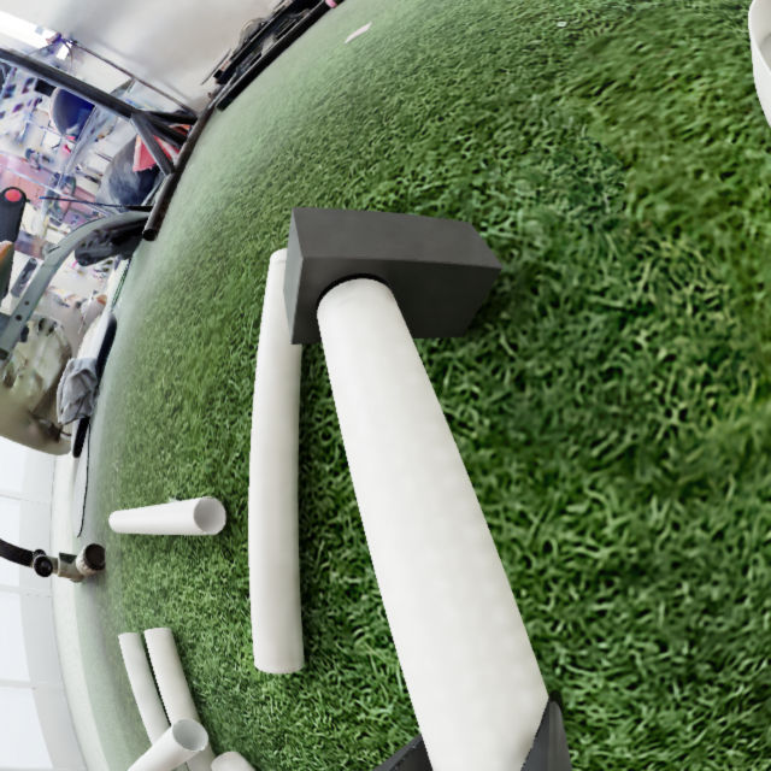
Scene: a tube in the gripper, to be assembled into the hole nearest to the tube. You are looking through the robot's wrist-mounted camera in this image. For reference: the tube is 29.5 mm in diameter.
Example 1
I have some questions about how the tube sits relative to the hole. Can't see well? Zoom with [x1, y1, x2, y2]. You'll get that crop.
[170, 230, 520, 580]
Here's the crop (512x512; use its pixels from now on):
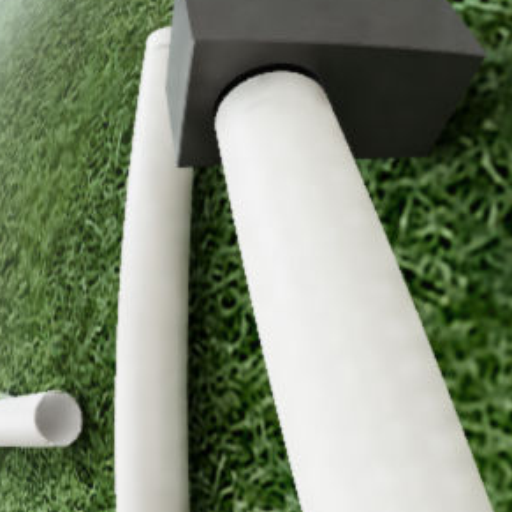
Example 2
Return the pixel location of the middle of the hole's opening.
[270, 108]
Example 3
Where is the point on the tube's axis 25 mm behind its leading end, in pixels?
[294, 188]
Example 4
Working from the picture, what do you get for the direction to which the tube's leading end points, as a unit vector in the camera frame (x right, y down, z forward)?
[-0.25, -0.77, 0.59]
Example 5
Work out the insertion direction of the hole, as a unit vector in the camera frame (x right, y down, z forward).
[-0.27, -0.82, 0.50]
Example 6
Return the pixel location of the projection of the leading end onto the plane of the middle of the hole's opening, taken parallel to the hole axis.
[269, 106]
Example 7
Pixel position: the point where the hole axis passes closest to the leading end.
[273, 119]
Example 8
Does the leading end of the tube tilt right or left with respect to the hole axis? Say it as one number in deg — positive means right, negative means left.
0
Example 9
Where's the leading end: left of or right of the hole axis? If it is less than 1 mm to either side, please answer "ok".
ok
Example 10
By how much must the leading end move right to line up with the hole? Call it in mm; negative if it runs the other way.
0
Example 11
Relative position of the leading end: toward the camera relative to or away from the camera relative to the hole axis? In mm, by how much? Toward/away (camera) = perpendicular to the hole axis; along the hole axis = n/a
1 mm toward
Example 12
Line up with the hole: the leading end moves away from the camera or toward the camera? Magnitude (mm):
1 mm away
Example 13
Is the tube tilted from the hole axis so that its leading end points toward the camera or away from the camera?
away
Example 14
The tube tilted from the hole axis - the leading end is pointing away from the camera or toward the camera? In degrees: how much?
6° away
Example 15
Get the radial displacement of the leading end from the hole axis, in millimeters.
1
